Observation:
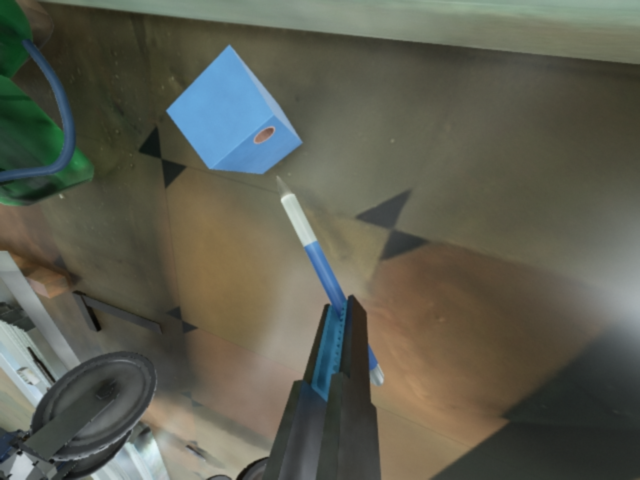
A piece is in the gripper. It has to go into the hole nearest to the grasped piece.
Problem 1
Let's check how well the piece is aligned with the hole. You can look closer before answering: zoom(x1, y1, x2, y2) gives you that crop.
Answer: zoom(200, 120, 330, 250)
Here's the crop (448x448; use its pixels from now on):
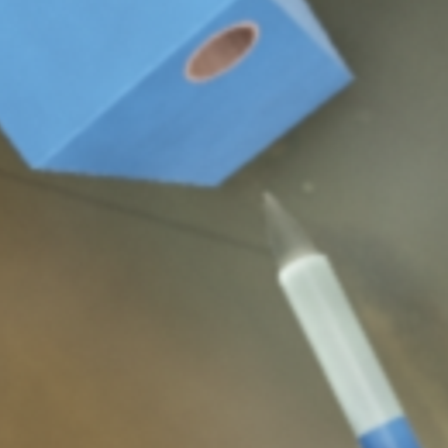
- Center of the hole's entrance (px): (222, 53)
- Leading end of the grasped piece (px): (265, 193)
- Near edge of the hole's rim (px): (214, 38)
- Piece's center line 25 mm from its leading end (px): (319, 303)
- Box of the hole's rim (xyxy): [189, 26, 254, 78]
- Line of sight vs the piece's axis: 64.0°
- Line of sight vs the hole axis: 69.6°
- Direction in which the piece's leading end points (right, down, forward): [-0.45, -0.89, 0.08]
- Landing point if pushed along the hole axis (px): (181, 70)
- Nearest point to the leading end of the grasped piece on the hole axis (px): (302, 173)
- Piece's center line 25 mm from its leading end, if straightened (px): (337, 299)
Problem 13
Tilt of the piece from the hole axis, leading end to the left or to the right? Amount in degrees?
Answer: 7.0° right
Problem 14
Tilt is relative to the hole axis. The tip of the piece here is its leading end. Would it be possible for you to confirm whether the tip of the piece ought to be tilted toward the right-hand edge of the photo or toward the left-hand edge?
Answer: It ought to be tilted toward the left-hand edge.
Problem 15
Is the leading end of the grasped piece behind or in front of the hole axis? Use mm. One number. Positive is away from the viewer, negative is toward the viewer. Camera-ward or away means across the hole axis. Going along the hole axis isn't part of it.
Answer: -4.4
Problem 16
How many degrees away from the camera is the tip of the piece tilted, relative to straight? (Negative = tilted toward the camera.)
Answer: 15.5°
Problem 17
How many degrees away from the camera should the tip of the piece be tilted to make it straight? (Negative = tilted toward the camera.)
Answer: -15.5°
